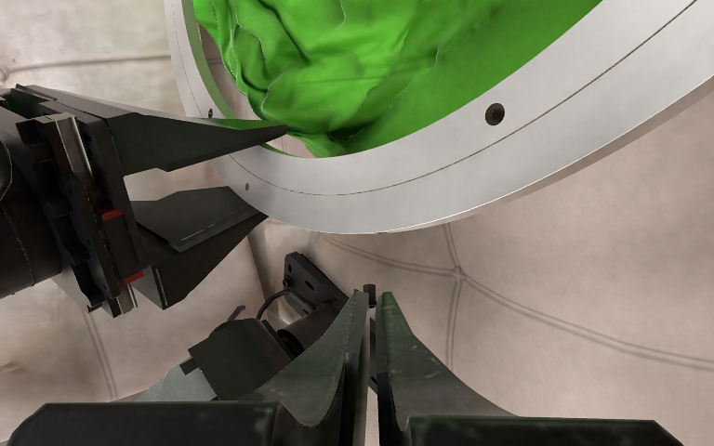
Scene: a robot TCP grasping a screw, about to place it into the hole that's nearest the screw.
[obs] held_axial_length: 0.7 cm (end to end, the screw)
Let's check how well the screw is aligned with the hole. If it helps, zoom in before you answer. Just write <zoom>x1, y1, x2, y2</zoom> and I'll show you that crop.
<zoom>320, 220, 430, 330</zoom>
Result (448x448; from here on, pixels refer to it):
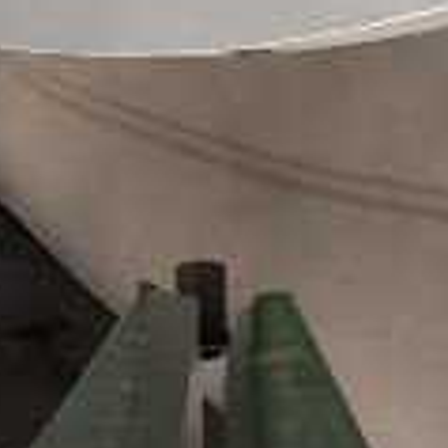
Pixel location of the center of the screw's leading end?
(200, 269)
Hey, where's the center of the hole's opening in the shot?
(251, 51)
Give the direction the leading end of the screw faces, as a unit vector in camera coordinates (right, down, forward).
[-0.03, -0.89, 0.46]
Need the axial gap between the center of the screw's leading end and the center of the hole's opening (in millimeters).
17.4
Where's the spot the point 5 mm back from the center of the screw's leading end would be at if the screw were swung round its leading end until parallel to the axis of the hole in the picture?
(202, 331)
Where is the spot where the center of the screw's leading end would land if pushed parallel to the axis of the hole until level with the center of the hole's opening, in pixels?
(191, 53)
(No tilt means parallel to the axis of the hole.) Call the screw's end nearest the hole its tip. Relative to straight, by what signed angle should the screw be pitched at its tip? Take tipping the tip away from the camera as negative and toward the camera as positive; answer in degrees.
+23°
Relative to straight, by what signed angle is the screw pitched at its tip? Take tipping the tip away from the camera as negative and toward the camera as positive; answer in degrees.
-23°
